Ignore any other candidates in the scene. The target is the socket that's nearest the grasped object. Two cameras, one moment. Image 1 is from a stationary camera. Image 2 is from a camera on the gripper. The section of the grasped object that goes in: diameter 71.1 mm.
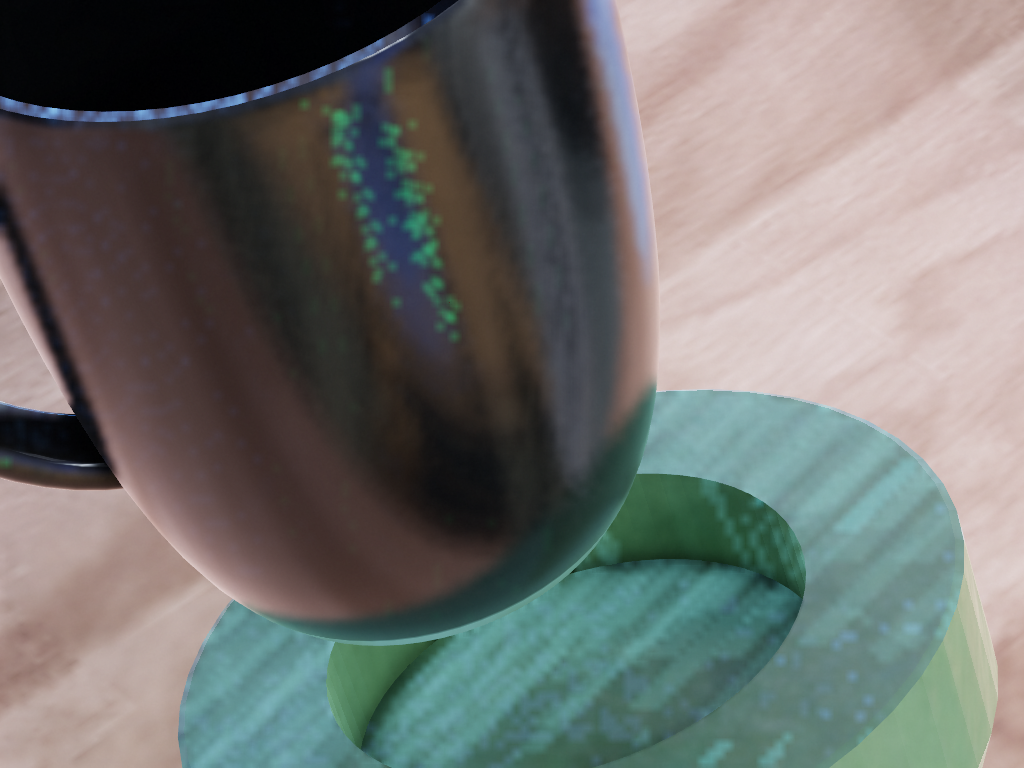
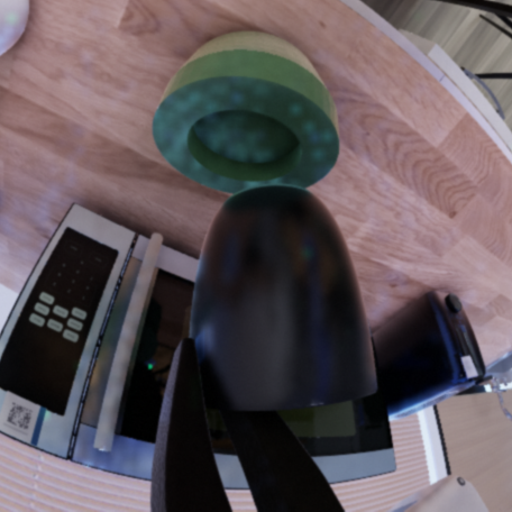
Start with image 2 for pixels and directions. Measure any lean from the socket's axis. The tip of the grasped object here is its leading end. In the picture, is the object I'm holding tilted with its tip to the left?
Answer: Yes
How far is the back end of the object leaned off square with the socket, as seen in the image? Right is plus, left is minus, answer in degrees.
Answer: 8°
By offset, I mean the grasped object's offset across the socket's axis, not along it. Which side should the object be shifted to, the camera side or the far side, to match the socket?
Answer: The camera side, 2.4 mm.
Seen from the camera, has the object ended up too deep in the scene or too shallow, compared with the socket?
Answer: Too deep
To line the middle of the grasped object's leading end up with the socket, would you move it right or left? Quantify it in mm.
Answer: left, 20.9 mm
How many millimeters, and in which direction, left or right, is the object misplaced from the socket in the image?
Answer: 20.9 mm, right
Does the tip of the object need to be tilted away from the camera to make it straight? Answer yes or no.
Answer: no
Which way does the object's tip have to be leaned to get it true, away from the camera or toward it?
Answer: Toward
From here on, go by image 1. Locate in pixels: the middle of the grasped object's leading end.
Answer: (425, 494)
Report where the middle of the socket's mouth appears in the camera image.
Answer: (563, 621)
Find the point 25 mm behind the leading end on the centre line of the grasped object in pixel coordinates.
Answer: (380, 359)
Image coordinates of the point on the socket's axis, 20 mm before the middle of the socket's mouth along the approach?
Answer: (526, 511)
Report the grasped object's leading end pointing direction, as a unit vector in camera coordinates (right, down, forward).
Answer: [0.23, 0.73, 0.65]
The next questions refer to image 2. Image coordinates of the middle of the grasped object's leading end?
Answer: (271, 212)
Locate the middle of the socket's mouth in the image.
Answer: (243, 150)
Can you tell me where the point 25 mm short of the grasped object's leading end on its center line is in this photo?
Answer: (273, 253)
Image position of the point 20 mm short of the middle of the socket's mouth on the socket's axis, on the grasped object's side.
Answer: (239, 177)
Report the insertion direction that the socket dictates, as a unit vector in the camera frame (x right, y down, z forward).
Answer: [0.11, -0.86, 0.50]
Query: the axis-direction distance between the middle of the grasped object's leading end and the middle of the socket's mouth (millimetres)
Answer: 38.7 mm
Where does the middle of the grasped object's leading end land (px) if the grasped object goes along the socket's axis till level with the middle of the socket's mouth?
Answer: (276, 157)
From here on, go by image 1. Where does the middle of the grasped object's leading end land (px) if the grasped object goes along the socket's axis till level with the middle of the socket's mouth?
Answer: (503, 714)
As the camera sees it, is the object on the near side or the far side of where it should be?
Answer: the near side
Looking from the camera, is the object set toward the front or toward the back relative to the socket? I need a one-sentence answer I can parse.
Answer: It is set toward the front.
